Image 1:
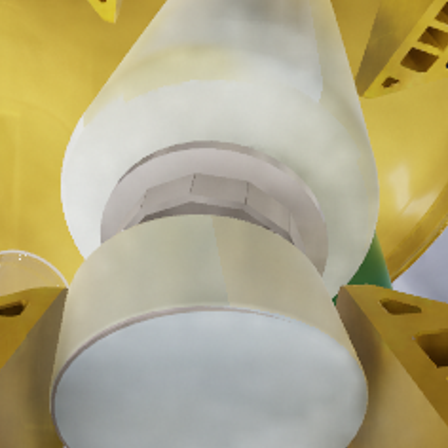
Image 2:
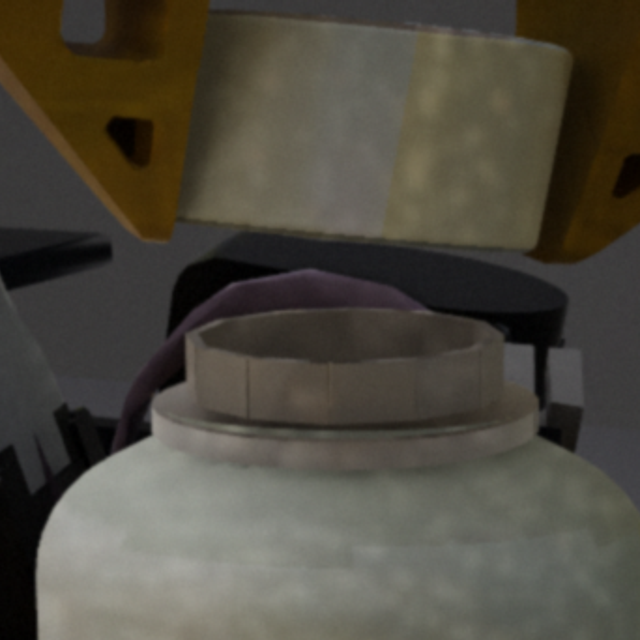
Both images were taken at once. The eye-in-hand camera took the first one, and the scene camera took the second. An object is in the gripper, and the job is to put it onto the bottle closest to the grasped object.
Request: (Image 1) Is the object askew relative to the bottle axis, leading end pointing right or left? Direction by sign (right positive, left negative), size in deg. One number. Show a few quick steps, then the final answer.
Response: Leading end at [196, 319]
20 mm back along its center line: [199, 408]
If it were straight, that would be at [177, 413]
The difference has a component of 19.4 px right
At about 7.08 px/mm, that's 19.4 / 7.08 = 2.7 mm
Its rear end leans asin(2.7 / 20) = 8° that way, so its leading end points left
=> -8
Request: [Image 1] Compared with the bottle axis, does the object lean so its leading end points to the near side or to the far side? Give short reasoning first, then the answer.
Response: If it were straight, the object would be seen about 45° from end-on
It's seen about 40° from end-on
Its rear end leans 45 - 40 = 5° to the near side, so its leading end points to the far side
=> far side
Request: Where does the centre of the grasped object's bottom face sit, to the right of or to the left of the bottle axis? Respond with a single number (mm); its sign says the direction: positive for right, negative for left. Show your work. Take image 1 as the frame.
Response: Leading end at [196, 319], bottle at [204, 278]
Gap along the axis ≈ 11.0 mm
Pushed straight on, it lands at [204, 277]
Its miss has a component of 0.3 px right
Scale that way ≈ 5.5 px/mm
Offset = 0.3 / 5.5 = 0.1 mm
=> 0.1
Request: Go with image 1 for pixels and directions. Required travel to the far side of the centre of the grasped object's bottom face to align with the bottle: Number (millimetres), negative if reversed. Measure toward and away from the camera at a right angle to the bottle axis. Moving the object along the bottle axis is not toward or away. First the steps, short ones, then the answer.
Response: Image 1: leading end at [196, 319], bottle at [204, 278]
Image 2: leading end at [340, 238], bottle at [340, 334]
Let g be the gap along the axis, d the offset away from image 1's camera, and s the offset to the right in image 1
s ≈ 0.1 mm
In image 1 it looks 7.0 mm out along the axis: 0.66 g + 0.76 d = 7.0
In image 2 it looks 10.9 mm out along the axis: 0.98 g - 0.17 d + 0.02 s = 10.9
Solving: g = 11.1 mm, d = -0.4 mm
=> 0.4
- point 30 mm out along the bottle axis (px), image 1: [178, 409]
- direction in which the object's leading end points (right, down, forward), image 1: [-0.03, -0.39, 0.92]
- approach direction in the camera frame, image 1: [0.12, -0.45, 0.88]
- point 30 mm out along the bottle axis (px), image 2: [339, 68]
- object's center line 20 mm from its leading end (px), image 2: [361, 60]
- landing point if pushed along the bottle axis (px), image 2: [340, 333]
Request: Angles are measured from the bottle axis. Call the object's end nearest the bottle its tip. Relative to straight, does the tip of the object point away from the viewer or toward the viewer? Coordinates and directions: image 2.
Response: toward
